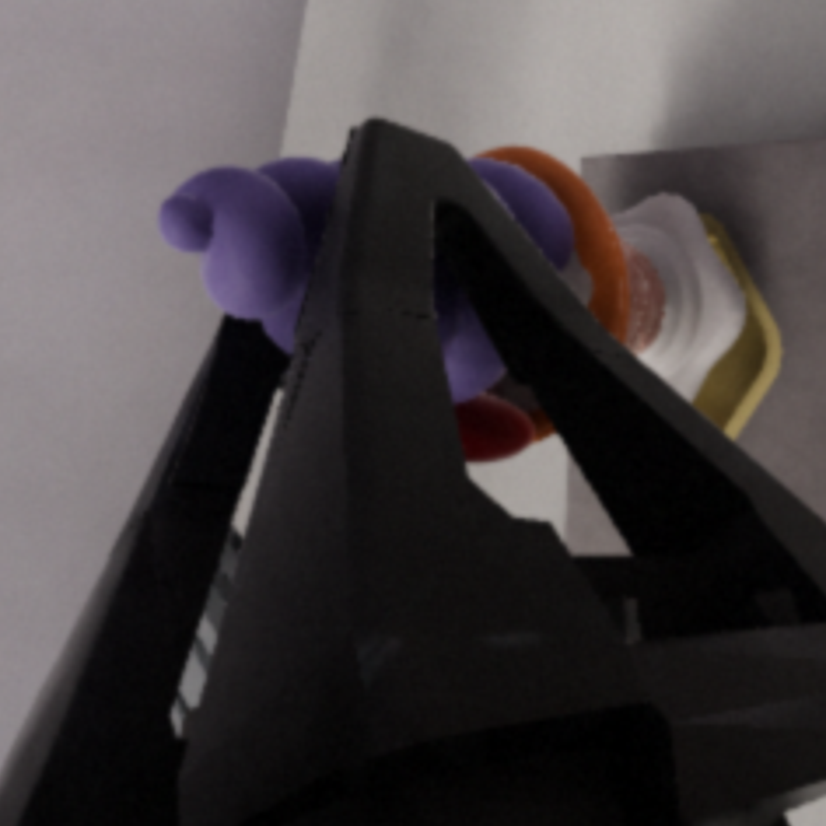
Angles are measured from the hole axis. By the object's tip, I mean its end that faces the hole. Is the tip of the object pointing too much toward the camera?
No

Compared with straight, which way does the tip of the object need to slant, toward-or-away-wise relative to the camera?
Toward the camera

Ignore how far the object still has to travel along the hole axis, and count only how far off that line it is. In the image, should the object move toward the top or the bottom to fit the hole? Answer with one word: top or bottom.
bottom
